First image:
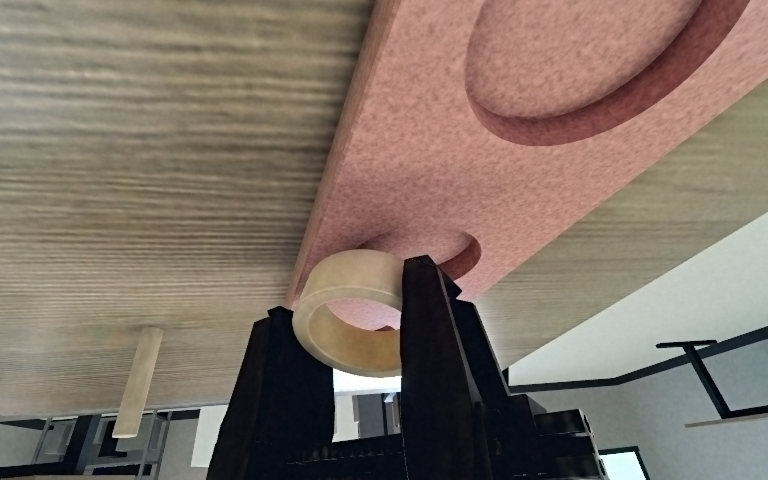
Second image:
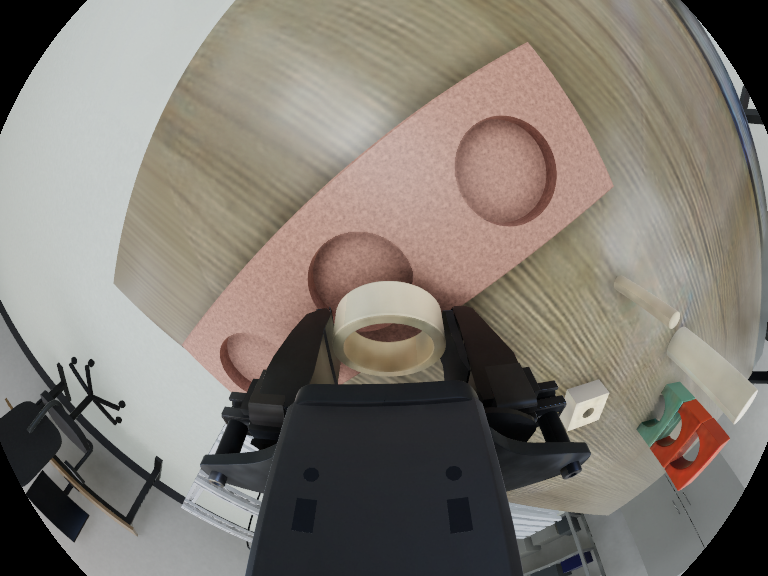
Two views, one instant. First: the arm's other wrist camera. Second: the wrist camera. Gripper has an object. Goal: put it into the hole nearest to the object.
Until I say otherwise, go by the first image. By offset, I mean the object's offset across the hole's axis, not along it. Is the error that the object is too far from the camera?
No
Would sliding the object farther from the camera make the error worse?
No
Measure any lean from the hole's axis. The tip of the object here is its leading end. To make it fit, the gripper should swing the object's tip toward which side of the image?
Left
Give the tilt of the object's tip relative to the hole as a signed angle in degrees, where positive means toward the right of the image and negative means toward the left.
+11°
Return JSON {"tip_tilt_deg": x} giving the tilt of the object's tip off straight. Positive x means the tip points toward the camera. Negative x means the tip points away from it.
{"tip_tilt_deg": -20}
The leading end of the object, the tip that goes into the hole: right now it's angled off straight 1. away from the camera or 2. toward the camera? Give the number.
1
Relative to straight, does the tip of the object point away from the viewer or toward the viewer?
away
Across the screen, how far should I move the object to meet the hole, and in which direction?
14.6 mm to the right
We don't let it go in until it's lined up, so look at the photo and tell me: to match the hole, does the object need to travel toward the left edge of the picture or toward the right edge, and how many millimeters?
Toward the right edge, 14.6 mm
